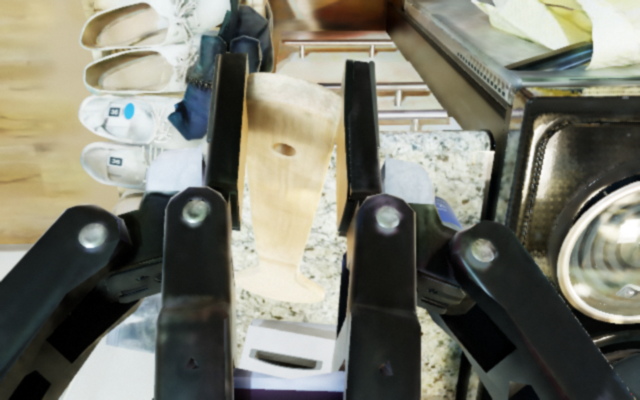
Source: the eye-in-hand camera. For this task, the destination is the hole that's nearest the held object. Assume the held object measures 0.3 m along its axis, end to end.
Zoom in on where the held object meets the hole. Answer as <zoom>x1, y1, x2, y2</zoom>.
<zoom>90, 50, 440, 400</zoom>
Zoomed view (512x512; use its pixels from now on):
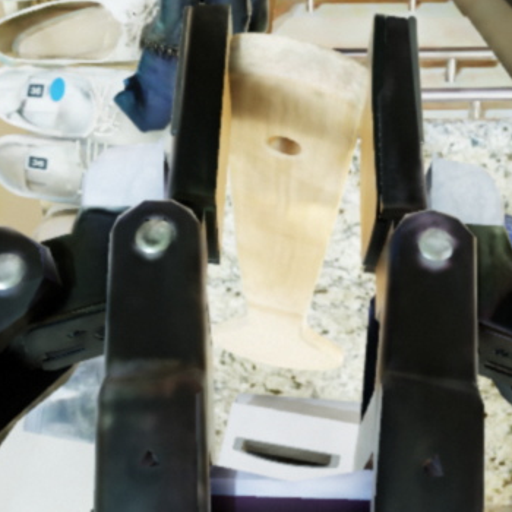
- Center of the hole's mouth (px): (285, 455)
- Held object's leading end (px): (276, 361)
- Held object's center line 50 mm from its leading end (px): (277, 344)
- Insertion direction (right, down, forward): [-0.03, 0.48, 0.88]
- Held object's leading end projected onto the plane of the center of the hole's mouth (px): (284, 455)
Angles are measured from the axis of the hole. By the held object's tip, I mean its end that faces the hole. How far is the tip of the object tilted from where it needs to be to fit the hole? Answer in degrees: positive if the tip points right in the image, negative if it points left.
-3°
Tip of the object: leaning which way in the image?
Left
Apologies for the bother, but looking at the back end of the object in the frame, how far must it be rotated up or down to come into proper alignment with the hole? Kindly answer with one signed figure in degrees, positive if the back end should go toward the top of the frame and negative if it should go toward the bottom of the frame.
+10°
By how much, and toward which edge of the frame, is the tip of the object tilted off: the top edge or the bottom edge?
10° toward the top edge
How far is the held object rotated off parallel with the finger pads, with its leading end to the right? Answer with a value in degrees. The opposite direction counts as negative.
0
